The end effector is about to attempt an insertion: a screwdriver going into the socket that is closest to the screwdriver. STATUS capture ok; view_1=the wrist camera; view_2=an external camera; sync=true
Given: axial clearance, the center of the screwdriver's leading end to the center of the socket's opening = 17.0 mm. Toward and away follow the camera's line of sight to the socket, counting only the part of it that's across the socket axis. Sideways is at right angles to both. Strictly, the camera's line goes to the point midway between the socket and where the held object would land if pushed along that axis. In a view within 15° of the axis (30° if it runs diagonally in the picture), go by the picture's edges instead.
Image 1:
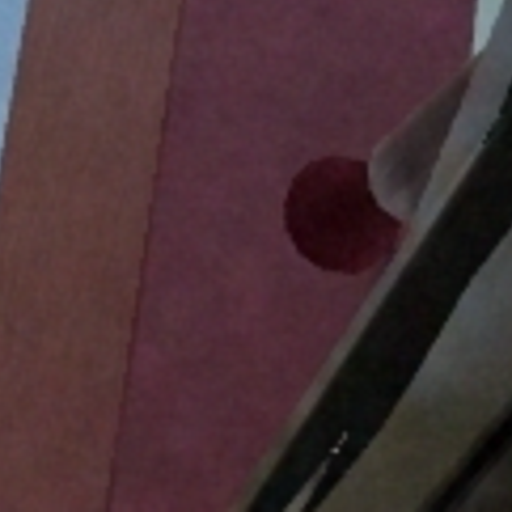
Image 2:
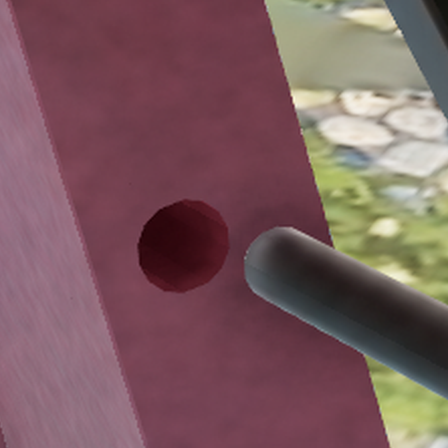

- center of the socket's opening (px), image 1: (342, 214)
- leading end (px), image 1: (405, 181)
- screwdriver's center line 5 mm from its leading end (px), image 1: (432, 160)
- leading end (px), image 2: (271, 259)
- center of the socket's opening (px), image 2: (183, 246)
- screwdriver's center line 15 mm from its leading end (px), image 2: (353, 305)
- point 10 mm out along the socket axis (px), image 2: (229, 273)
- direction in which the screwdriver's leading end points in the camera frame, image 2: [-0.33, -0.22, 0.92]
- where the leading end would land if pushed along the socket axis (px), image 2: (190, 214)
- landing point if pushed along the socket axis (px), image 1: (319, 245)
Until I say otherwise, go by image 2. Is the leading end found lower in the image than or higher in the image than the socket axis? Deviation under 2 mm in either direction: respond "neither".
higher
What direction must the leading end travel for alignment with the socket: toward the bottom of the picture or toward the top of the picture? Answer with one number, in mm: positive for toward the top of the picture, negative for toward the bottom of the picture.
-2.7
